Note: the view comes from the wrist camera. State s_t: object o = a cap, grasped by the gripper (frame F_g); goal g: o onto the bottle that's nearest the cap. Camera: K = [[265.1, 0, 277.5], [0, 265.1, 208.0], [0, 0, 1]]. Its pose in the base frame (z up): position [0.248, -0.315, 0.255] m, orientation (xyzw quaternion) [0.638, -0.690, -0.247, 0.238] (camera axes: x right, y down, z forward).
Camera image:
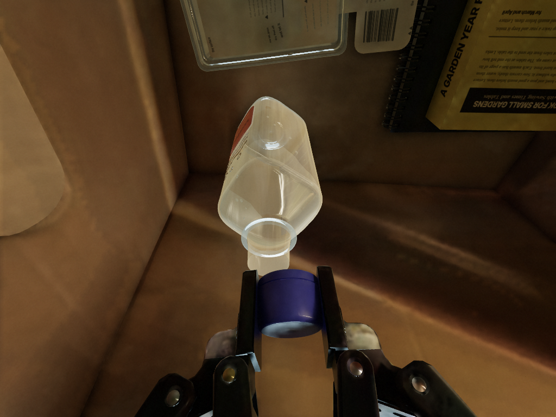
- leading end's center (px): (288, 282)
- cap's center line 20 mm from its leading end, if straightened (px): (290, 322)
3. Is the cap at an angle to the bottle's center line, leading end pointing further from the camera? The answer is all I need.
no
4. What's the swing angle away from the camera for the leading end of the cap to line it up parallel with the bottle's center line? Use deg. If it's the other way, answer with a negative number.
10
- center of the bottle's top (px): (268, 264)
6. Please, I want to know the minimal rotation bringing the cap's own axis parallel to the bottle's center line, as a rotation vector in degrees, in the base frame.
[0, 10, 0]
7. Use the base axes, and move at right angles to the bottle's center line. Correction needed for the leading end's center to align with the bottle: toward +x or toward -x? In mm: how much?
-x, 6.3 mm
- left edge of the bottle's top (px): (247, 264)
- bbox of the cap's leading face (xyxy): [257, 268, 318, 294]
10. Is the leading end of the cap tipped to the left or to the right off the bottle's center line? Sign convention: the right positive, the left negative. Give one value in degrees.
-1
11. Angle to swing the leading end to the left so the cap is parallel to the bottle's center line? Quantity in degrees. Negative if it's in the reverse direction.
-1
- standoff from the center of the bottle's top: 16.5 mm
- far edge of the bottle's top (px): (269, 276)
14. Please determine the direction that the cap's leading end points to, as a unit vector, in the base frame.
[0.18, 0.00, -0.98]
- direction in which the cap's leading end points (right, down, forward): [-0.03, -0.77, 0.64]
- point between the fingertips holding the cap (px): (288, 278)
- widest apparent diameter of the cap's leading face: 61 px
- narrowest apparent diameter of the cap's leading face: 26 px
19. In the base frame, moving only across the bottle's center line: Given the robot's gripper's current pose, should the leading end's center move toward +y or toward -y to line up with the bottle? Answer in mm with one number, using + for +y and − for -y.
10.2
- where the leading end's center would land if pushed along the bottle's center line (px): (286, 255)
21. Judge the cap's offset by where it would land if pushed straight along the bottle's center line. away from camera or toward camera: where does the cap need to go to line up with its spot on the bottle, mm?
away from camera, 6.9 mm
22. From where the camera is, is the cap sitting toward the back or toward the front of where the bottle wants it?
front
